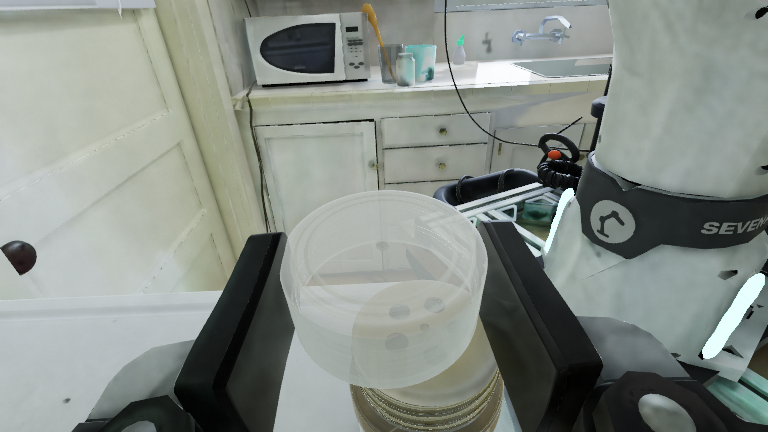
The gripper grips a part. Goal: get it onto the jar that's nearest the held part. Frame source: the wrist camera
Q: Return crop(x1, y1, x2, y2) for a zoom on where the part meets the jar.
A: crop(150, 32, 550, 432)
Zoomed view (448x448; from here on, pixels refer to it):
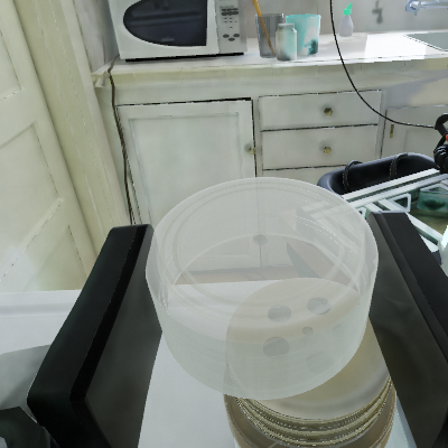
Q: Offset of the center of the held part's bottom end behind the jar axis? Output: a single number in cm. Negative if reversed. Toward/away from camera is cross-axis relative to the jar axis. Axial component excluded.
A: -0.24
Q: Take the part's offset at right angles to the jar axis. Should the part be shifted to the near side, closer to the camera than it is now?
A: No
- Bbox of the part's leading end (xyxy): [161, 233, 366, 399]
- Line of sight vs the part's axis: 39.4°
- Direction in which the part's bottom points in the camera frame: [0.03, 0.80, 0.60]
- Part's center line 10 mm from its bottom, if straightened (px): [261, 262]
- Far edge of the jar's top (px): [302, 275]
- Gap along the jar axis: 1.26 cm
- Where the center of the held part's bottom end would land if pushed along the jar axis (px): [266, 339]
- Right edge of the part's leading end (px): [365, 298]
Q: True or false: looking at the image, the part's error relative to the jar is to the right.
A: False
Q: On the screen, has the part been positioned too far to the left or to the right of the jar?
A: It has been positioned too far to the left.
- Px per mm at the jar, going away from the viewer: 3.3
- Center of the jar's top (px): [307, 330]
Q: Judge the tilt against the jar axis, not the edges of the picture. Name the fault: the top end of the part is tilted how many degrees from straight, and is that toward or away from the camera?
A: 7.0 degrees toward the camera
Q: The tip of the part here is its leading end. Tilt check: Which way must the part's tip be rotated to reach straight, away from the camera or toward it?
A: The tip must be rotated 7.0° toward the camera.
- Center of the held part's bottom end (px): [263, 299]
